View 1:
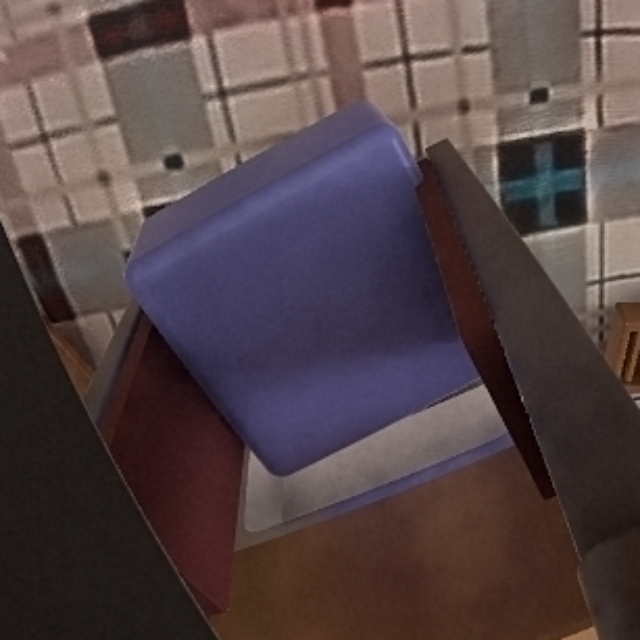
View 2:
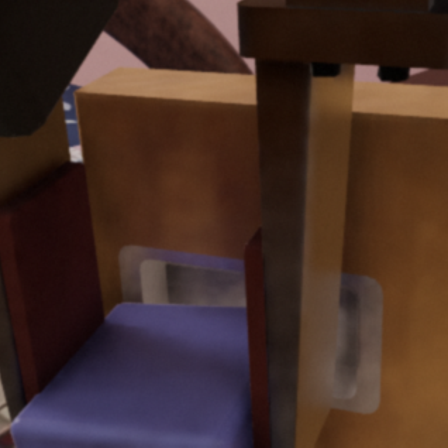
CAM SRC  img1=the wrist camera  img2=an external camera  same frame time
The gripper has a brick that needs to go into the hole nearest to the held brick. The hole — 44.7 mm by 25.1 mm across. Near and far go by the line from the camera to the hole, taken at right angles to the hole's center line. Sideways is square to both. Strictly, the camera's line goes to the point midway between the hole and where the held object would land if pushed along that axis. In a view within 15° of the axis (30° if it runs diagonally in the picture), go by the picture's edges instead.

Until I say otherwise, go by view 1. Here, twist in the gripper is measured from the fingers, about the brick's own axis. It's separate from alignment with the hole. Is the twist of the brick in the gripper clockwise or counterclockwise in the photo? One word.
counterclockwise
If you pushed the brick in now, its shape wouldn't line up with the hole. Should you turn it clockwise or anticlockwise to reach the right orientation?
Turn it clockwise.
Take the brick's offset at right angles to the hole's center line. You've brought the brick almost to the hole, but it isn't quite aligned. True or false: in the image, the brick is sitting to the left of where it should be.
False
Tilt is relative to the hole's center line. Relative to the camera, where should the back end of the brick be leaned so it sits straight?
Toward the camera
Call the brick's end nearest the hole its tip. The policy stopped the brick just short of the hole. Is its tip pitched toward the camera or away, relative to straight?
Its tip is pitched toward the camera.
